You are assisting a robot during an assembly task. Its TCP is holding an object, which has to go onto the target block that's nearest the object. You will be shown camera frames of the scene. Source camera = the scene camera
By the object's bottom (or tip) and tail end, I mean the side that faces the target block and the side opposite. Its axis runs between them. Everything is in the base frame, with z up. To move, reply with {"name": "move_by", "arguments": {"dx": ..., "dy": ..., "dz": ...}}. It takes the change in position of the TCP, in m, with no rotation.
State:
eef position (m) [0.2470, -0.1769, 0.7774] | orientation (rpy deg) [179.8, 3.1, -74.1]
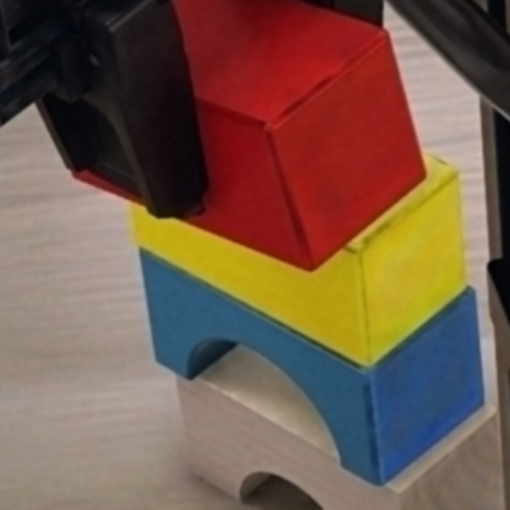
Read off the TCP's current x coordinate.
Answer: 0.2470
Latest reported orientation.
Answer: [179.8, 3.1, -74.1]
